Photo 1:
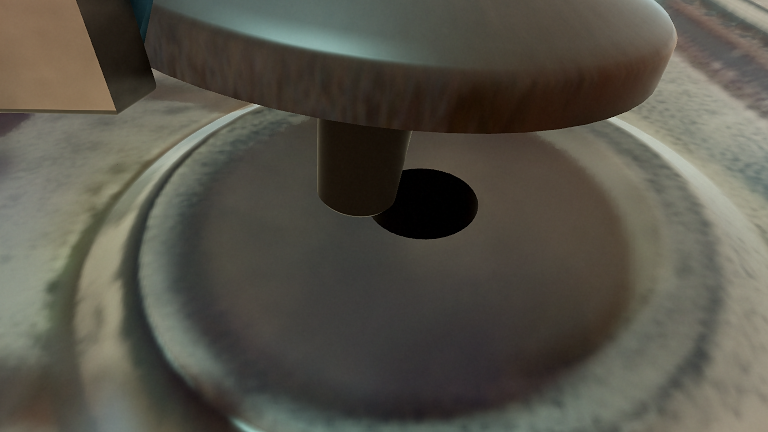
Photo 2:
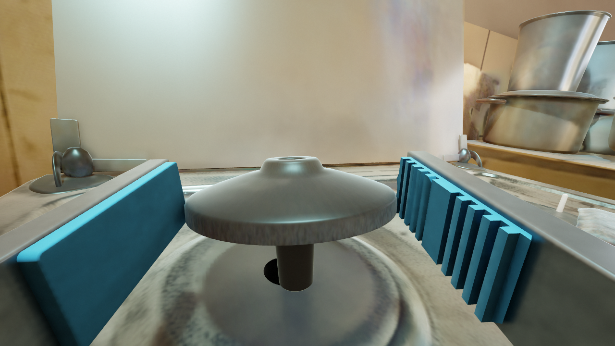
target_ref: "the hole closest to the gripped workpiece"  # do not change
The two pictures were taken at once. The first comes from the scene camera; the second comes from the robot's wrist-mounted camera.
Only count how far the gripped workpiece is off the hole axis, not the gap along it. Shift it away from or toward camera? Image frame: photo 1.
Away
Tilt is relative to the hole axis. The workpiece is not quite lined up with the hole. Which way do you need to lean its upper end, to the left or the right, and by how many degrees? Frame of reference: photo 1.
To the left, 8°
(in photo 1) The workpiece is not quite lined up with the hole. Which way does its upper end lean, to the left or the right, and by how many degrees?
To the right, 8°
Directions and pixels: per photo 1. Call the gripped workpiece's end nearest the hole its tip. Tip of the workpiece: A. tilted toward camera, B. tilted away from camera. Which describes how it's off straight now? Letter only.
A
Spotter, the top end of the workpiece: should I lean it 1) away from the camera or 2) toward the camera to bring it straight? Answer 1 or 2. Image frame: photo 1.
2
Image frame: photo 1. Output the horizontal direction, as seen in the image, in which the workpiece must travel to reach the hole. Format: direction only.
right
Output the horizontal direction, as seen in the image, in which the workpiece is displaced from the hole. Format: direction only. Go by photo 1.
left
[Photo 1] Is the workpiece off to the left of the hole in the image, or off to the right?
It's off to the left.
